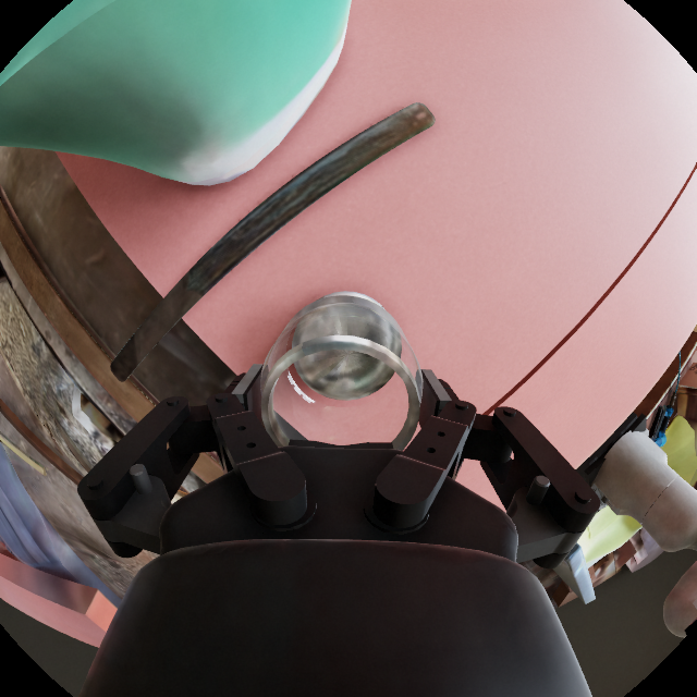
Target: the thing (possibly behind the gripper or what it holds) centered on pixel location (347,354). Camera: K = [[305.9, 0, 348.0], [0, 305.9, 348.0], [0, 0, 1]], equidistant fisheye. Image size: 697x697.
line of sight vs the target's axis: 20°
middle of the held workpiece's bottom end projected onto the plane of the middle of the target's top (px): (342, 354)
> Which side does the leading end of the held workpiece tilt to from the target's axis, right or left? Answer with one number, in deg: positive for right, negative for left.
4
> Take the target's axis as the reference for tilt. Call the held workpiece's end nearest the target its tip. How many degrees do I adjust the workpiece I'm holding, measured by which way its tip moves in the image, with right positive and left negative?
-4°
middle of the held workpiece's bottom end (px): (343, 358)
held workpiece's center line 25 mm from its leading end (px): (342, 376)
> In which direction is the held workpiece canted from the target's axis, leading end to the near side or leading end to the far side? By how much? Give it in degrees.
1° to the near side
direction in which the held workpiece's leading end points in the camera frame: [0.01, -0.35, 0.94]
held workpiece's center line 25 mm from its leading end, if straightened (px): (345, 375)
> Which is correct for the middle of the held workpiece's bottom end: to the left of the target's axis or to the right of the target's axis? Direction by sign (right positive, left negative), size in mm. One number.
-2.9
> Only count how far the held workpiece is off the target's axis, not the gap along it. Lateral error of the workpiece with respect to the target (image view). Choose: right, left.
Left
